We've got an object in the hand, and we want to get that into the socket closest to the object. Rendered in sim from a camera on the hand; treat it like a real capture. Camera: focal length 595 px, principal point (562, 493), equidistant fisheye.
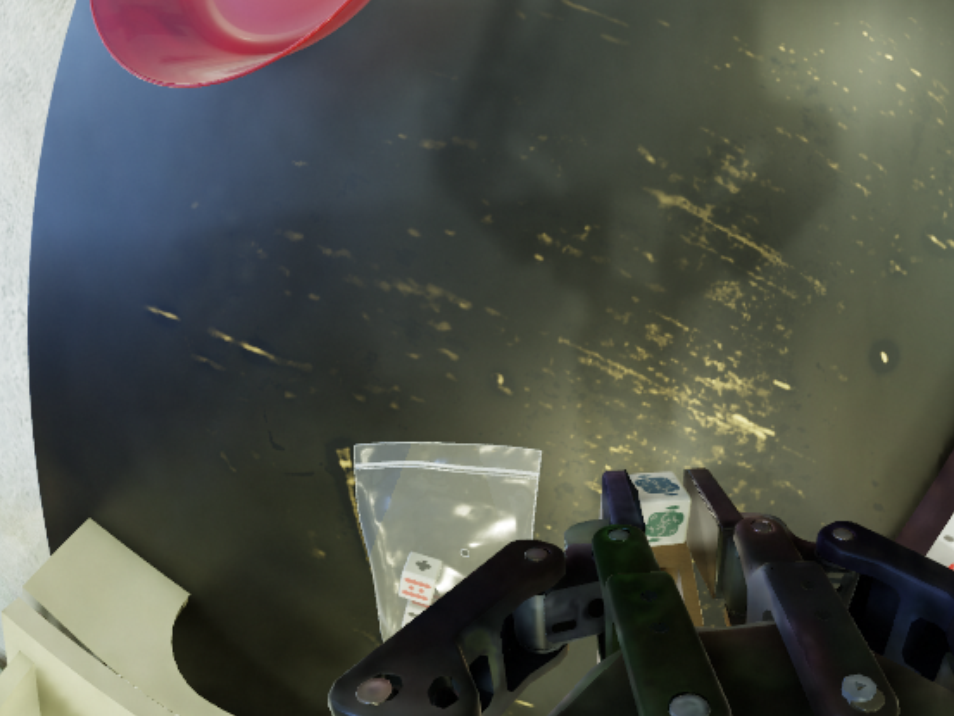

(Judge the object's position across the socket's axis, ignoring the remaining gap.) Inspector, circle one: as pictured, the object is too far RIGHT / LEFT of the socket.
Left

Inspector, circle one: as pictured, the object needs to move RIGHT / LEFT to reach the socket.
Right

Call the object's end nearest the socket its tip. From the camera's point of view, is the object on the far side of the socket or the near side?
The near side

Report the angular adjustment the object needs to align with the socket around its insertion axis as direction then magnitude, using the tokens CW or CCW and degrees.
CW 13

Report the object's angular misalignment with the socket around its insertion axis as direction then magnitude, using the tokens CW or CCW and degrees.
CCW 13

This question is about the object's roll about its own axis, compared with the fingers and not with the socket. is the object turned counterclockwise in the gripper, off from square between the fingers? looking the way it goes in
yes
